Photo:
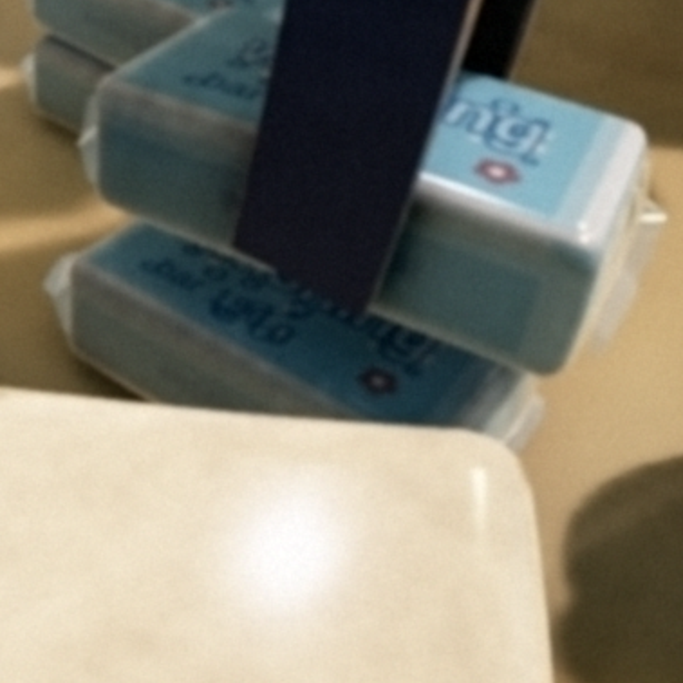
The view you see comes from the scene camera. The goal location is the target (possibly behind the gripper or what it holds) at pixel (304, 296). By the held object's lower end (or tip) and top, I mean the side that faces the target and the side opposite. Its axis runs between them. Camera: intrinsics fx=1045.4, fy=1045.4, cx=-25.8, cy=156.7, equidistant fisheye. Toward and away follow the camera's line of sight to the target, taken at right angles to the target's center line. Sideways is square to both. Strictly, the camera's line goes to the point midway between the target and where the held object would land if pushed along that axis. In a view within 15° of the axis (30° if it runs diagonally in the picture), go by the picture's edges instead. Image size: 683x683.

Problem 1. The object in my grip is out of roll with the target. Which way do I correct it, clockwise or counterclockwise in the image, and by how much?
Clockwise, by 6.9°.
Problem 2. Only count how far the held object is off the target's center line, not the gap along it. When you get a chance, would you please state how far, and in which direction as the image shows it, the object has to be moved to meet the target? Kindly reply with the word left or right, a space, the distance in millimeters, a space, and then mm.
left 9.4 mm
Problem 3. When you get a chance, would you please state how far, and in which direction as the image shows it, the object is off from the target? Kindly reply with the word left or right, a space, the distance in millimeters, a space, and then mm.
right 9.4 mm
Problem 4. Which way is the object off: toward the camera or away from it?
Toward the camera, 6.7 mm.
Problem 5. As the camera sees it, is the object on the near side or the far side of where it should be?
the near side
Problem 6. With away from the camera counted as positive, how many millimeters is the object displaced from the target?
-6.7 mm
